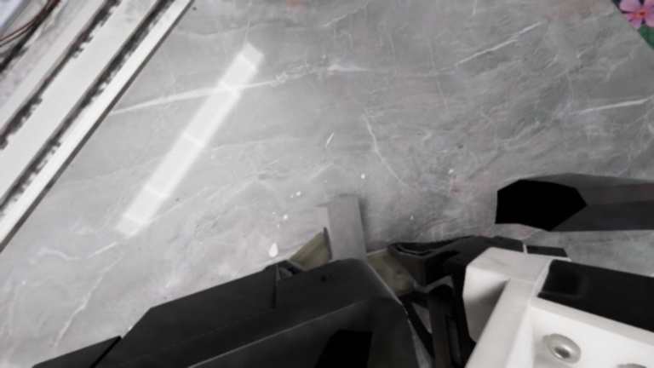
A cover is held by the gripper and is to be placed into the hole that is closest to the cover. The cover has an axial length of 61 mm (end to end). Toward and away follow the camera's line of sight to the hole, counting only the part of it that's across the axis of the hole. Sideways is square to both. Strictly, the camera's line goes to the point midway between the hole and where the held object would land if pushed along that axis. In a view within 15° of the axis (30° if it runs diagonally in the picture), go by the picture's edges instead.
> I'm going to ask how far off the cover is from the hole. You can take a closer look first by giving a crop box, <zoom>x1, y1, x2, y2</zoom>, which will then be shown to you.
<zoom>260, 210, 360, 310</zoom>
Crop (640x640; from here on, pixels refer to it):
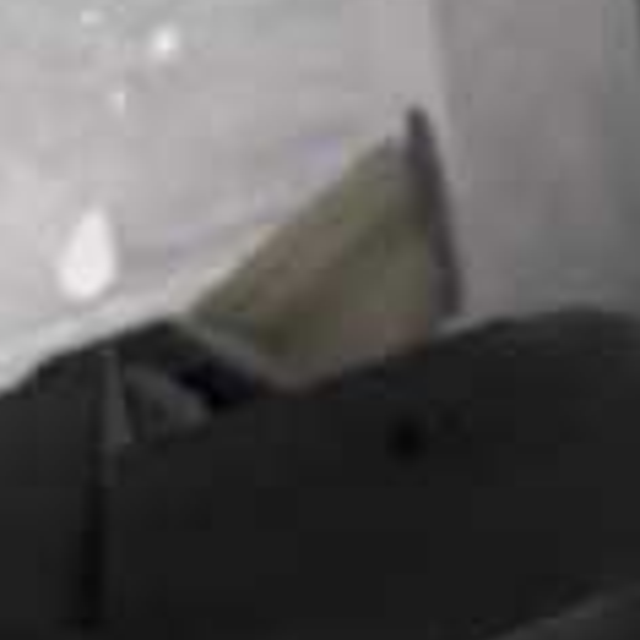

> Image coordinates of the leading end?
x=423, y=218

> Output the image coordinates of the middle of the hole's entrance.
x=433, y=214

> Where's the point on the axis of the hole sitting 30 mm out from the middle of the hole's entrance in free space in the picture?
x=232, y=308

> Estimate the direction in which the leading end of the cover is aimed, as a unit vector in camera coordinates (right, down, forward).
[0.50, -0.27, 0.82]

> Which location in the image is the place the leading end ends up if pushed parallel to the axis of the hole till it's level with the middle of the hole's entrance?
x=431, y=214

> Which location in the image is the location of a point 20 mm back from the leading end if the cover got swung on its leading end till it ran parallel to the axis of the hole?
x=293, y=279

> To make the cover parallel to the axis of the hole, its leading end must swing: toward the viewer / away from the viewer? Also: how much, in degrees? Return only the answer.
13.7 degrees toward

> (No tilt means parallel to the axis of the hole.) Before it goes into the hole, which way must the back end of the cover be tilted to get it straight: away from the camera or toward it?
The back end must be tilted 13.7° away from the camera.

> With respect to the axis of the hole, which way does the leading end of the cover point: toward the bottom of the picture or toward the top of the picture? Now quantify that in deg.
13.8 degrees up

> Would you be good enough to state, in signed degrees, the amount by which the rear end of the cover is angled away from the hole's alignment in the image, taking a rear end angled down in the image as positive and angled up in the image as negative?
+13.8°

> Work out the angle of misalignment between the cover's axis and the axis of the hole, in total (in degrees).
19.4
